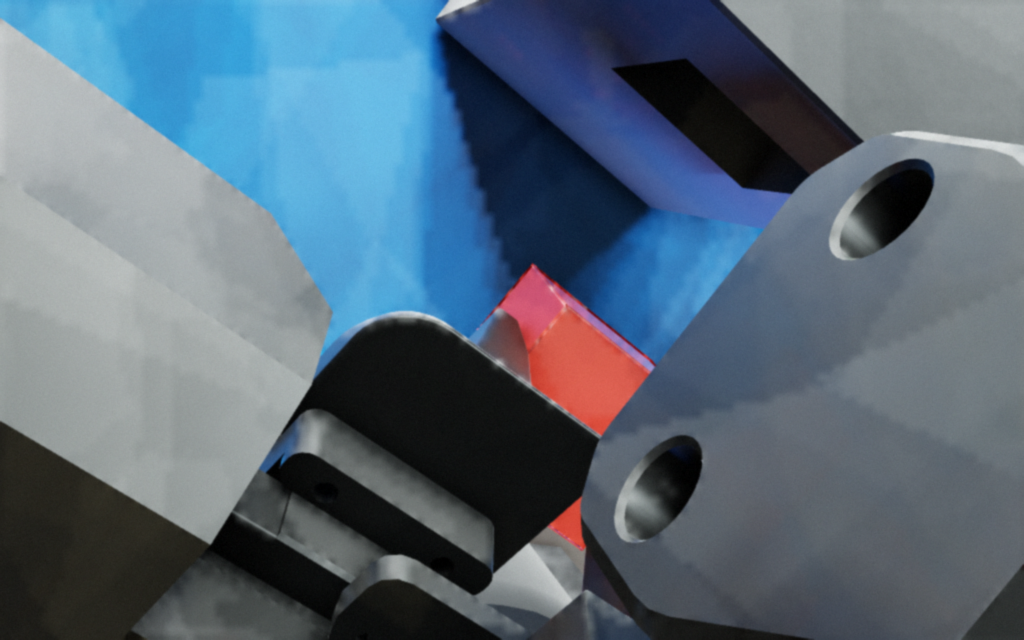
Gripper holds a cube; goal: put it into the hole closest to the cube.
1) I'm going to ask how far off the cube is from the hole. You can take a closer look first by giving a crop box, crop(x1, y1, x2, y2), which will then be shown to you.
crop(290, 0, 910, 620)
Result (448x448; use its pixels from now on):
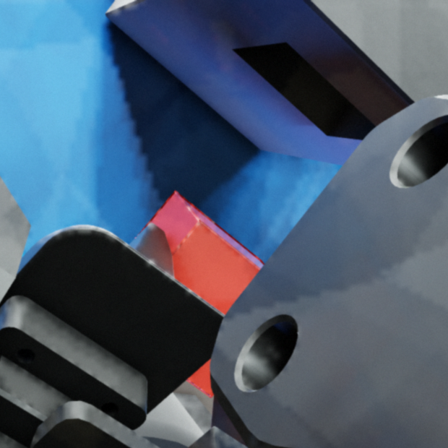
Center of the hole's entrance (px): (309, 94)
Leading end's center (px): (234, 242)
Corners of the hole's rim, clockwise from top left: (231, 49), (286, 42), (395, 144), (327, 135)
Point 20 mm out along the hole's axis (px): (251, 170)
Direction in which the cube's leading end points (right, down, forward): [0.64, -0.76, -0.11]
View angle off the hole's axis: 74.2°
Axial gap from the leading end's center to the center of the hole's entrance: 0.0325 m
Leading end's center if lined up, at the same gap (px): (215, 218)
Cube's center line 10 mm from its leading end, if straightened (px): (208, 276)
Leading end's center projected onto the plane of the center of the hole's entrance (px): (317, 131)

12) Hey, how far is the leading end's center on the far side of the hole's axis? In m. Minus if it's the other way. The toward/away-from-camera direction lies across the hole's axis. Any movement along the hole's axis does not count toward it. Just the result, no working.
0.0211

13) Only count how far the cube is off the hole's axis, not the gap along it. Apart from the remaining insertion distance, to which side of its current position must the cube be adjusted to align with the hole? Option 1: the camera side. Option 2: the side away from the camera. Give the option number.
1

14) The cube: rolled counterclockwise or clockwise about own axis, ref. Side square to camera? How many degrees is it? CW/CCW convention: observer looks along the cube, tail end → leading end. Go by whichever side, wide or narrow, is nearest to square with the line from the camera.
Clockwise, 23.0°

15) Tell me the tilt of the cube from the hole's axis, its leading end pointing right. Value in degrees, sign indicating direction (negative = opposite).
3.5

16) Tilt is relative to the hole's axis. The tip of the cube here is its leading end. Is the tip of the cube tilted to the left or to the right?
The tip is tilted to the right.

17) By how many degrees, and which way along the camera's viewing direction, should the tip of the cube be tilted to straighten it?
7.5° away from the camera

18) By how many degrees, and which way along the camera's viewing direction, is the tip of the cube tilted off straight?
7.5° toward the camera

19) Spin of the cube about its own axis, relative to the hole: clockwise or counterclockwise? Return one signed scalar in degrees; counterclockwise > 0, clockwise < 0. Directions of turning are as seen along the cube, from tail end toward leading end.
0.6

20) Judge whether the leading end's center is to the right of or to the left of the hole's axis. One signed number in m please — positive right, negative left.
0.0064

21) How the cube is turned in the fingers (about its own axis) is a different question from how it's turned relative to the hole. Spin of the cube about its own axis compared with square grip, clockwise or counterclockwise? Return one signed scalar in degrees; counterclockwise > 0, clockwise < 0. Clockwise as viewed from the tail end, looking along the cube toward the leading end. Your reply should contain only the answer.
0.7
